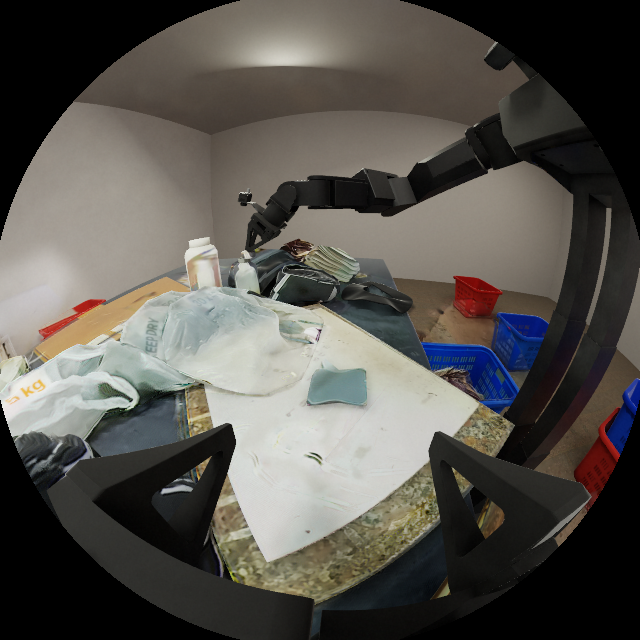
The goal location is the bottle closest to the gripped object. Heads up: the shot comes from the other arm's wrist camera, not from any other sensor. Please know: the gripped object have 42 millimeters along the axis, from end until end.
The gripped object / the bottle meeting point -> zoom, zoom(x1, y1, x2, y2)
zoom(190, 200, 290, 300)
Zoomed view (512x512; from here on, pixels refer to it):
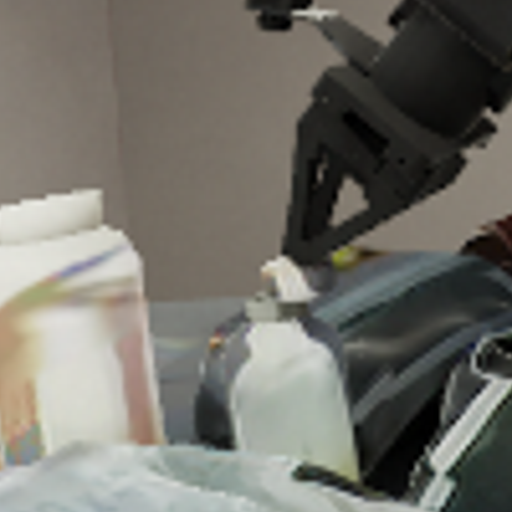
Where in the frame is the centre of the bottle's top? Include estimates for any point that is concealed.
[276, 296]
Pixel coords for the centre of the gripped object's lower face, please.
[300, 289]
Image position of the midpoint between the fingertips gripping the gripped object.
[303, 254]
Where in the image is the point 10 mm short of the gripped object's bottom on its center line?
[298, 270]
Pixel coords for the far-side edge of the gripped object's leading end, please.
[299, 277]
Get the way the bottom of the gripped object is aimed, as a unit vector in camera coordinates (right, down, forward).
[-0.03, 0.81, 0.59]
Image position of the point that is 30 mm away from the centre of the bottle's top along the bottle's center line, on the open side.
[271, 239]
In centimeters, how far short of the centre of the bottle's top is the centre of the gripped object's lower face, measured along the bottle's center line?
Hard to tell from this far: roughly 0.00 to 4.90 cm. A closer look would settle it.
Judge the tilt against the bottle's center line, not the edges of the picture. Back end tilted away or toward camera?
toward
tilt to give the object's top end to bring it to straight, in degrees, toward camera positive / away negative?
-11°
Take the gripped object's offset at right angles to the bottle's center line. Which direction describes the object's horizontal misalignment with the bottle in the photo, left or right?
Right
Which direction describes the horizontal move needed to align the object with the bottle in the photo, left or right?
Left
